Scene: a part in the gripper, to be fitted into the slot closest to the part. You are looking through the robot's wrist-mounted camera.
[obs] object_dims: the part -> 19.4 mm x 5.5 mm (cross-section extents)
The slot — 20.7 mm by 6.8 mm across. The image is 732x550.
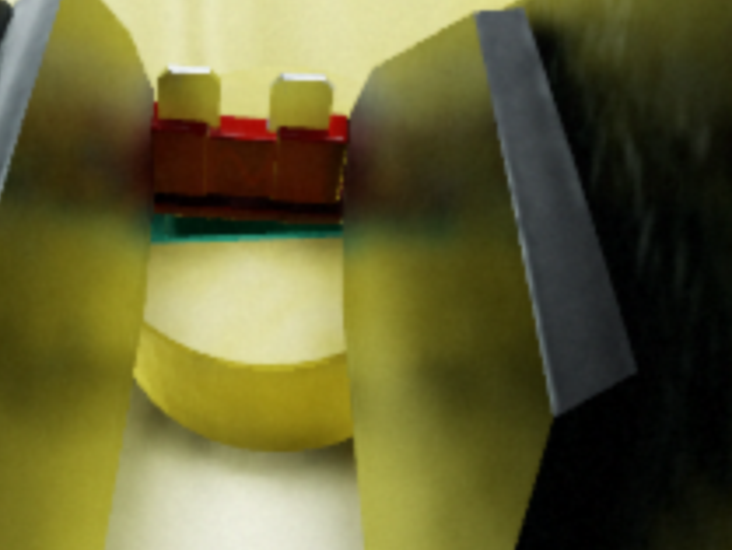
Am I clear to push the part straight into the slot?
Not yet. Tilt the part's top 5 degrees left and 4 degrees away from the camera, pivoting on its bottom. Twist it 4 degrees counterclockwise, as seen from its top. Move the part 3.2 mm right. Then slide it straight in.
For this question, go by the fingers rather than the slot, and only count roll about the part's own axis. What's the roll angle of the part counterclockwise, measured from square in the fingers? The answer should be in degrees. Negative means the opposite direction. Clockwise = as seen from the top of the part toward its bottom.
-1
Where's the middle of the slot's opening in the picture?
(274, 203)
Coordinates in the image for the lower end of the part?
(239, 195)
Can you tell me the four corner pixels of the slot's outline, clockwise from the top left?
(165, 178), (381, 169), (387, 228), (163, 237)
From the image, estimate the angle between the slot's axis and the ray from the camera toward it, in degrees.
34 degrees
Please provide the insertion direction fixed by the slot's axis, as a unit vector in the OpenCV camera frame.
[0.05, 0.70, 0.71]
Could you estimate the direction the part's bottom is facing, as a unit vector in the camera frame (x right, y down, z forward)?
[-0.04, 0.65, 0.76]
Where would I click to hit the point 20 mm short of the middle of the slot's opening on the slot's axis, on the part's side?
(266, 66)
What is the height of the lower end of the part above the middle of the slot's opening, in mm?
1.9 mm
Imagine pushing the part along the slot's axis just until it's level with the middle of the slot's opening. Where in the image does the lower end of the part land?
(240, 207)
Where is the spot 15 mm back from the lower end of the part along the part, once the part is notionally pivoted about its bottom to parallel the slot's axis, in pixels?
(229, 94)
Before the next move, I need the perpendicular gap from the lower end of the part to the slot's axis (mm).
3.2 mm
